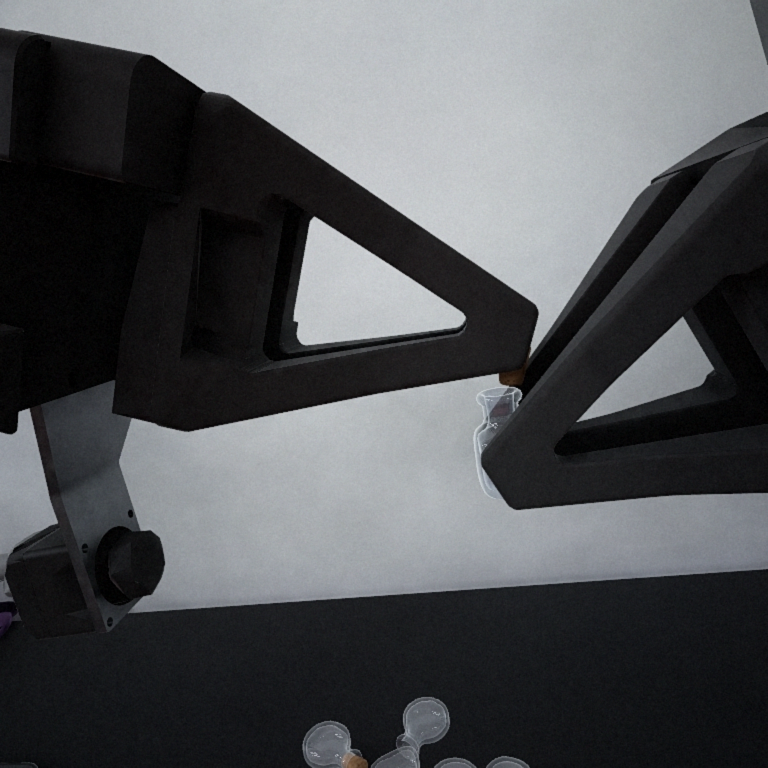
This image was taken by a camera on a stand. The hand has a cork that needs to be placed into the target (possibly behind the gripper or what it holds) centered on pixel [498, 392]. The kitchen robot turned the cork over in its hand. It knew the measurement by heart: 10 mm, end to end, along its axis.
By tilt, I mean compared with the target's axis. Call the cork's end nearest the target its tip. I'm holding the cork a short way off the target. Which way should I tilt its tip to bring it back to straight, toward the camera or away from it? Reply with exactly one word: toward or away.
away
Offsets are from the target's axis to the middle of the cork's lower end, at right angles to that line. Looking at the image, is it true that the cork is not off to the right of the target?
No
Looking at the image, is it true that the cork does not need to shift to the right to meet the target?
Yes
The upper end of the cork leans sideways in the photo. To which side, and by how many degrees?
Right, 8.8°
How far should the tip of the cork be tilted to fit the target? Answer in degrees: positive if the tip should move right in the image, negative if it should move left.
+8.8°
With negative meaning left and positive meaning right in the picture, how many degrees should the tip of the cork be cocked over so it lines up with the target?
8.8°
